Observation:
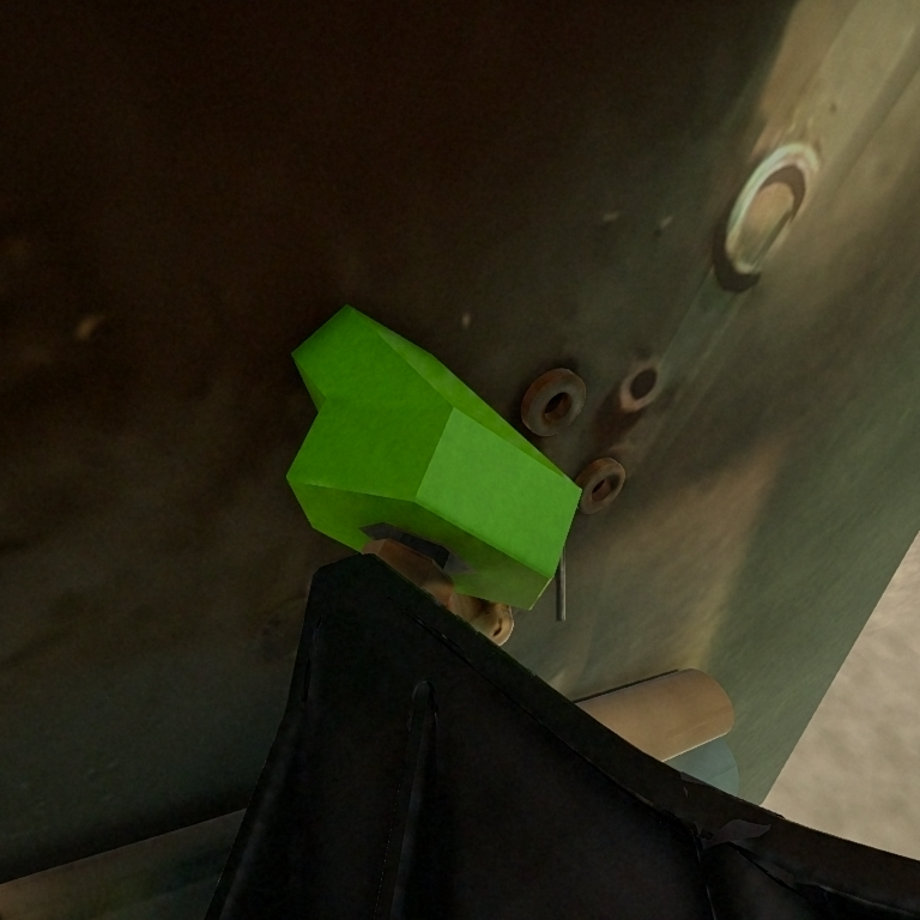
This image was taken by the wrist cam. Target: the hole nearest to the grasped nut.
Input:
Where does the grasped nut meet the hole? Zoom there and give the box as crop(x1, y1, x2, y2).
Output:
crop(330, 440, 530, 640)
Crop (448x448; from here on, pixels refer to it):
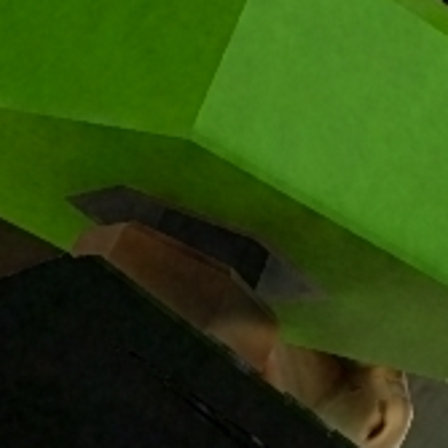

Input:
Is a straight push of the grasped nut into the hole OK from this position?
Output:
Not yet. Tilt the grasped nut's rear end 5 degrees to the right, pivoting on its leading end. Move the grasped nut 2 mm away from the viewer. Then slide it straight in.
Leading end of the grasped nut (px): (186, 268)
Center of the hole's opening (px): (197, 248)
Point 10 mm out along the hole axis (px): (152, 355)
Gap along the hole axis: 2 mm
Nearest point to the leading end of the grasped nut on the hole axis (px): (186, 274)
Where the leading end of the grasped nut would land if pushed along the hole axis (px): (197, 242)
